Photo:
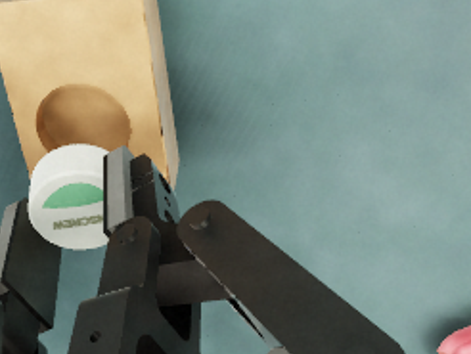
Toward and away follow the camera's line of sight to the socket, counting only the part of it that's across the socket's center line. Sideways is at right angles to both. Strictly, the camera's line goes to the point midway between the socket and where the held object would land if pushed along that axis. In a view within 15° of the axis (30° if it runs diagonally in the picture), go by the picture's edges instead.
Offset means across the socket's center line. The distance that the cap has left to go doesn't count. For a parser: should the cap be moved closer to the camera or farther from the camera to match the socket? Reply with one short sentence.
It should be moved closer to the camera.
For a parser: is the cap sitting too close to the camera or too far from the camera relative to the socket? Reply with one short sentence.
It is too far from the camera.
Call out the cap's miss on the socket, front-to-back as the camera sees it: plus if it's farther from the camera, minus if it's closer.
+7.5 mm
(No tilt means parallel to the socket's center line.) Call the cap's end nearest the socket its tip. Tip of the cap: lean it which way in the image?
Right
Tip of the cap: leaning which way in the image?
Left
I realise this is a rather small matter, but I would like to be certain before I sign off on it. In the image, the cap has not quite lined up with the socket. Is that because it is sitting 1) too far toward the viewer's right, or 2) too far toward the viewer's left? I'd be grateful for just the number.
1
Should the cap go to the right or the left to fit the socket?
It should go to the left.
